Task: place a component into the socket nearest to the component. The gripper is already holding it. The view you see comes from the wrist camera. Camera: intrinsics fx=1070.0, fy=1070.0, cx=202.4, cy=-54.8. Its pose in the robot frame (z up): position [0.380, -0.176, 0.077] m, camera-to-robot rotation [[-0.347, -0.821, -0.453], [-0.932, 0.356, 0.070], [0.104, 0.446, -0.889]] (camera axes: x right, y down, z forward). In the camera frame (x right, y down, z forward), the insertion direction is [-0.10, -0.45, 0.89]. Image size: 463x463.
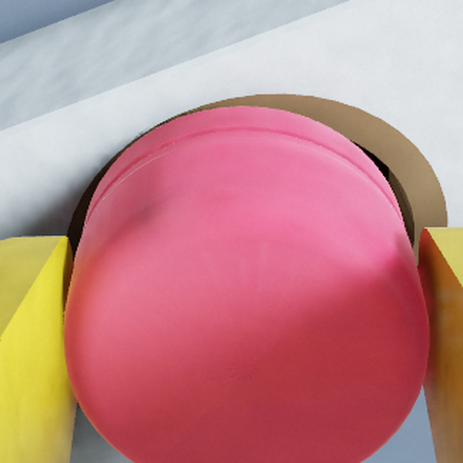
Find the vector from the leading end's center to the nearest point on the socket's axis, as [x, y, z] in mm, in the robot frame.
[-4.3, -0.6, 0.0]
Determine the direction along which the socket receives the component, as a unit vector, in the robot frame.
[0.00, 0.00, -1.00]
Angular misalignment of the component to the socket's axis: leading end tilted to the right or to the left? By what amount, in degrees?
6° right
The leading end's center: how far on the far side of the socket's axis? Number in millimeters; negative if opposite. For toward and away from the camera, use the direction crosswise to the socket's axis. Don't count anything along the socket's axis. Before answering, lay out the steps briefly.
Leading end at (243,246), socket at (258,254)
Gap along the axis ≈ 2.8 mm
Pushed straight in, it lands at (239,226)
Its miss has a component of 31.3 px nearer to the camera
Scale that way ≈ 7.55 px/mm
Offset = 31.3 / 7.55 = 4.1 mm
Answer: -4.1
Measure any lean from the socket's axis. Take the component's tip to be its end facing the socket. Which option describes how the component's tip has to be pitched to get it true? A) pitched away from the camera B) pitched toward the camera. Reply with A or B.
B
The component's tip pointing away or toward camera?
away
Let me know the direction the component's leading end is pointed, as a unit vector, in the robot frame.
[-0.16, -0.08, -0.98]
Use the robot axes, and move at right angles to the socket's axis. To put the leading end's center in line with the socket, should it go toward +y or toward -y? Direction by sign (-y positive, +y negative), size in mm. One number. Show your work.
Move to the right ≈ 1.3 mm, along [-0.18, -0.98, 0.00]
Move further from the camera ≈ 4.1 mm, along [-0.98, 0.18, 0.00]
y: 1.3 × -0.98 + 4.1 × 0.18 = -0.5 mm
Answer: 0.5
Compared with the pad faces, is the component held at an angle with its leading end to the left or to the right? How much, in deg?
0°
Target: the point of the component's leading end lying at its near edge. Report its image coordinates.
(216,105)
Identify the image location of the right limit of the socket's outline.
(414,222)
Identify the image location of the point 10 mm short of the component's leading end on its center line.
(244,314)
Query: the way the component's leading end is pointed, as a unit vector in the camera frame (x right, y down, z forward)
[0.02, -0.34, 0.94]
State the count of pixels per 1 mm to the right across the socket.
9.8
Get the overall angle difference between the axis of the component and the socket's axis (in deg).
10
